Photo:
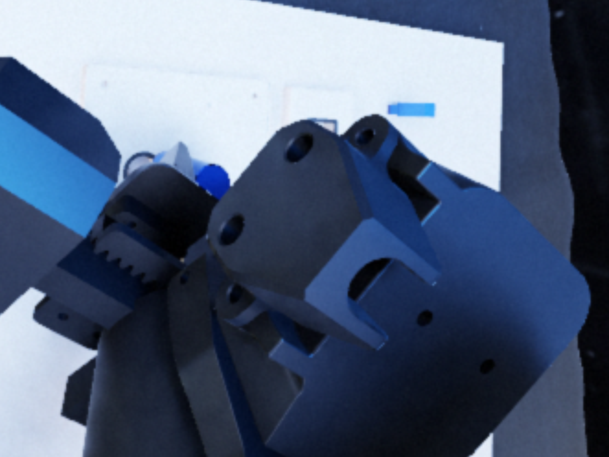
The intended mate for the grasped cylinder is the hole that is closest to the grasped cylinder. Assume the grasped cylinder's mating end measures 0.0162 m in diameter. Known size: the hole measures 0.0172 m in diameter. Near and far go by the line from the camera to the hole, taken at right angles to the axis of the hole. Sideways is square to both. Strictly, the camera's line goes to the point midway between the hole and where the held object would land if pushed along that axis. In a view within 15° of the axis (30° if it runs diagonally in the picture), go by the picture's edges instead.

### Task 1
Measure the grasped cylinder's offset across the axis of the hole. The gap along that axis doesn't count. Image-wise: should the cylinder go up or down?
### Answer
Down

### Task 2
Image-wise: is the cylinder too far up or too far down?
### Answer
Too far up

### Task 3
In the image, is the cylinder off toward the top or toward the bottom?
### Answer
Top

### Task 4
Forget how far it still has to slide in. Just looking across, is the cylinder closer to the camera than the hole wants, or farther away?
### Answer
farther away
